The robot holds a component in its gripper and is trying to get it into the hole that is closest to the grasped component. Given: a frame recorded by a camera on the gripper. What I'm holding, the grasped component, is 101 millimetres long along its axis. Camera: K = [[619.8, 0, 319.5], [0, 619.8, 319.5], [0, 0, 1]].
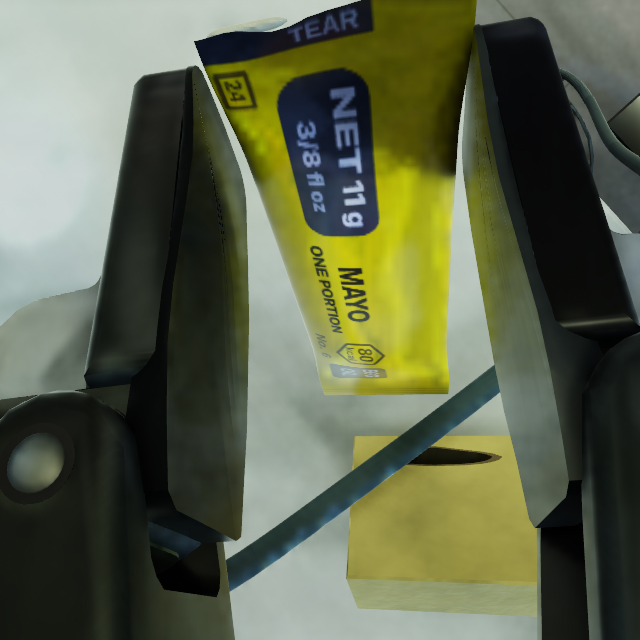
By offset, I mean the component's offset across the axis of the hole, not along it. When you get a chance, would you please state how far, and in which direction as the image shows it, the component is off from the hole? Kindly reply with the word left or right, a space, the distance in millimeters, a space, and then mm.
left 11.0 mm
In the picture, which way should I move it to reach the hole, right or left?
right
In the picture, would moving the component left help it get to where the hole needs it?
No
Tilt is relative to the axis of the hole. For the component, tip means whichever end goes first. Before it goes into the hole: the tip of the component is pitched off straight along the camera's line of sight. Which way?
Away from the lens
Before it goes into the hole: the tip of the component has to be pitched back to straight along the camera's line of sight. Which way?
Toward the lens
